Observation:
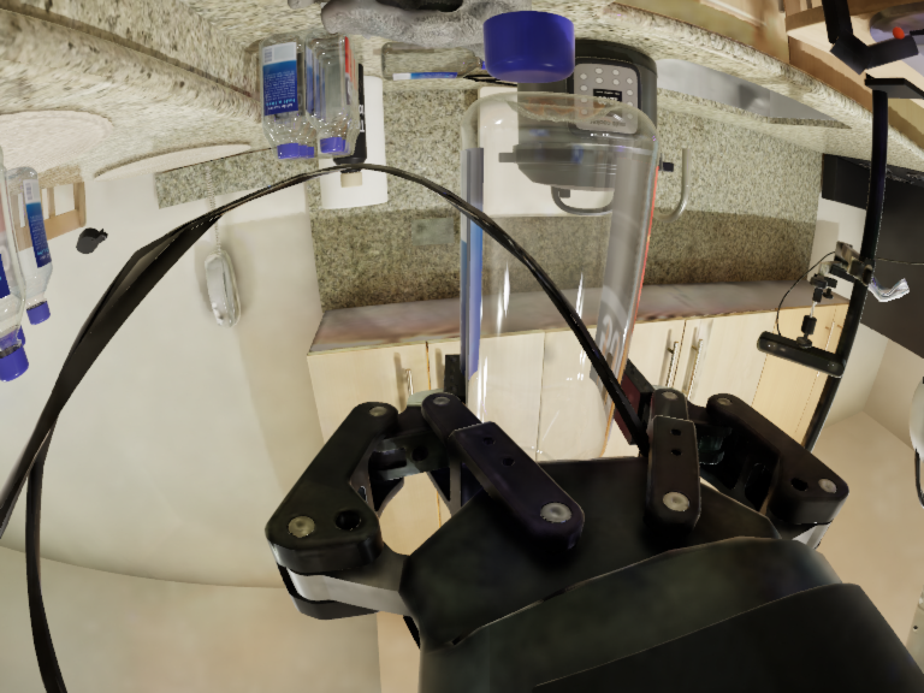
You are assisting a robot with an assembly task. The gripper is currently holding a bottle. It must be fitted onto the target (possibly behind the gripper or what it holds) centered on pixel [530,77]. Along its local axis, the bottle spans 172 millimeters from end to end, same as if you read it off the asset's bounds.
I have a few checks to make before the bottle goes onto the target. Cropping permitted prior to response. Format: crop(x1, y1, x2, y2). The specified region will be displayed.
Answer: crop(410, 0, 760, 350)
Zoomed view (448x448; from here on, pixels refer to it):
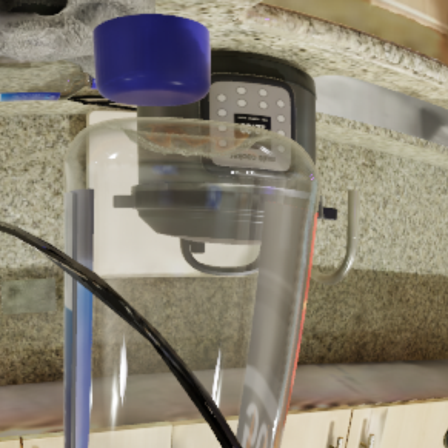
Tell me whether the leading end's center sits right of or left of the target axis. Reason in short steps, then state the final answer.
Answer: Leading end at (189, 127), target at (153, 99)
Gap along the axis ≈ 9.3 mm
Pushed straight on, it lands at (188, 94)
Its miss has a component of 35.2 px right
Scale that way ≈ 3.85 px/mm
Offset = 35.2 / 3.85 = 9.1 mm
Answer: Right
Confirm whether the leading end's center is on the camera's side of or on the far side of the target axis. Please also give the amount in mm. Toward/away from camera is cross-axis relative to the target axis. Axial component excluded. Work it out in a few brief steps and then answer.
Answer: Leading end at (189, 127), target at (153, 99)
Gap along the axis ≈ 9.3 mm
Pushed straight on, it lands at (188, 94)
Its miss has a component of 5.6 px towards the camera
Scale that way ≈ 0.77 px/mm
Offset = 5.6 / 0.77 = 7.3 mm
Answer: 7.3 mm to the camera's side
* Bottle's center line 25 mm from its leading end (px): (185, 221)
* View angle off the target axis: 78°
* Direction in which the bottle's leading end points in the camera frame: [0.00, -0.88, -0.48]
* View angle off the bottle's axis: 84°
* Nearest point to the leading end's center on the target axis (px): (154, 131)
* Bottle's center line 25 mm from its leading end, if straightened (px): (190, 221)
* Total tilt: 4°
